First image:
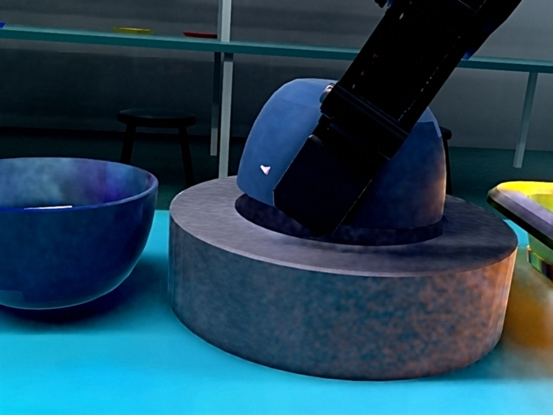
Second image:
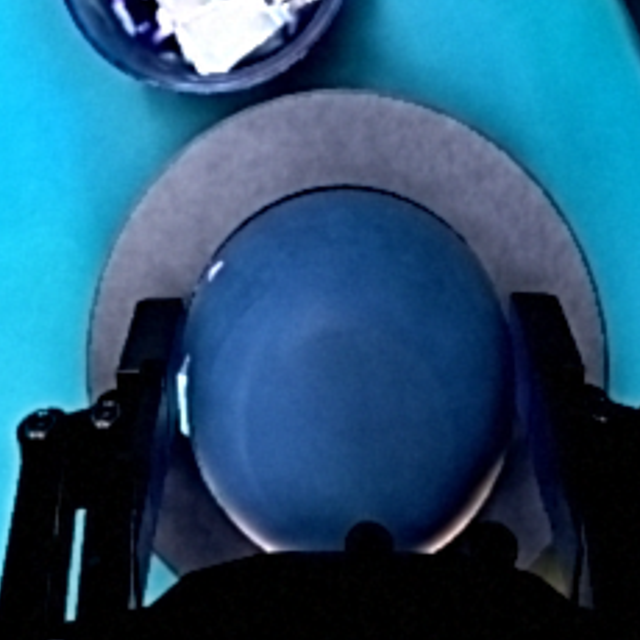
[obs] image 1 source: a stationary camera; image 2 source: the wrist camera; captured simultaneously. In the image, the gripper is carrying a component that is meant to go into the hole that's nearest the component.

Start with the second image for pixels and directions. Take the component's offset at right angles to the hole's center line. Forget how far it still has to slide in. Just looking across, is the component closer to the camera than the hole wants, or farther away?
closer
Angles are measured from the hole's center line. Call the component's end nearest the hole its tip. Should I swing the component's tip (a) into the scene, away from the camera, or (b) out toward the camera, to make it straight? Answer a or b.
a
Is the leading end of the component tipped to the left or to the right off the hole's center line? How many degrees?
left, 0.8 degrees
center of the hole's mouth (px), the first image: (340, 210)
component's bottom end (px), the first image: (338, 195)
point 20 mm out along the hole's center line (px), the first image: (346, 144)
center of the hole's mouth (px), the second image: (345, 355)
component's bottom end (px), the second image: (346, 355)
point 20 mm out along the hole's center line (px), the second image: (346, 389)
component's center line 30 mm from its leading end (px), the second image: (351, 426)
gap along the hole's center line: 4 mm
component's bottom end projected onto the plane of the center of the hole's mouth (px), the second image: (345, 349)
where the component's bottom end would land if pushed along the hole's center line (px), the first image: (336, 209)
